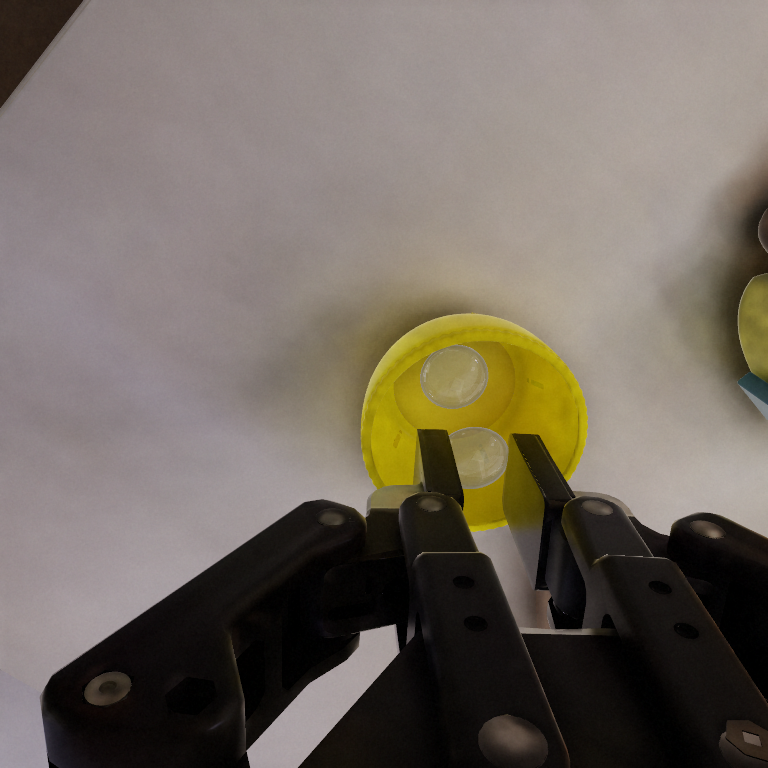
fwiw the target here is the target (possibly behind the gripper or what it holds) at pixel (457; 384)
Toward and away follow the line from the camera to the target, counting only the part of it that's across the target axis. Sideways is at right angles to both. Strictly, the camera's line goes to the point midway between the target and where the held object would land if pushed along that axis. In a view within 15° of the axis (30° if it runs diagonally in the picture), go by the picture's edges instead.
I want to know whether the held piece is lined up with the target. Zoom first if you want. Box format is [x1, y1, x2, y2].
[360, 310, 580, 530]
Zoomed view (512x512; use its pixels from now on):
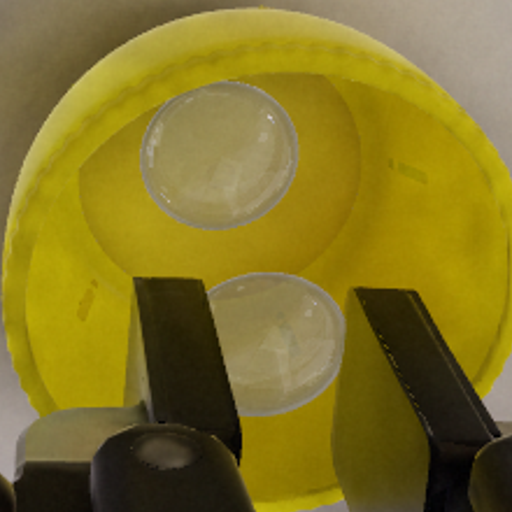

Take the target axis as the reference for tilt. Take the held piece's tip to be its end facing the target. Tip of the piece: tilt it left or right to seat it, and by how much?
Left by 8°

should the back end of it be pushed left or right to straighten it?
right

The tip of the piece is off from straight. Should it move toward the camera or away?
away

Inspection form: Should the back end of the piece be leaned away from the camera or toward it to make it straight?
The back end should be leaned 13° toward the camera.

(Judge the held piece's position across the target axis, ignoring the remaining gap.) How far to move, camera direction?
8.0 mm toward the camera.

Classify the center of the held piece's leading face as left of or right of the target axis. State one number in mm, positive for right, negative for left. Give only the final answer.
-2.9

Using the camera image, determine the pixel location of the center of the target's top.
[226, 172]

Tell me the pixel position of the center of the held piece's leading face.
[258, 328]

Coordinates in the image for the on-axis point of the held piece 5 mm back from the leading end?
[263, 361]

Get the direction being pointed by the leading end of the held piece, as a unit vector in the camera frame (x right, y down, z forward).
[-0.01, -0.64, 0.77]

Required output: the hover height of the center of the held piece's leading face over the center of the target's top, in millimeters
23.2

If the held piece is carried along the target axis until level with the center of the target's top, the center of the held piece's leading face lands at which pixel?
[224, 234]

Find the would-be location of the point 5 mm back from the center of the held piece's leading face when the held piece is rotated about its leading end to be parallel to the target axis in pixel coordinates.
[266, 351]
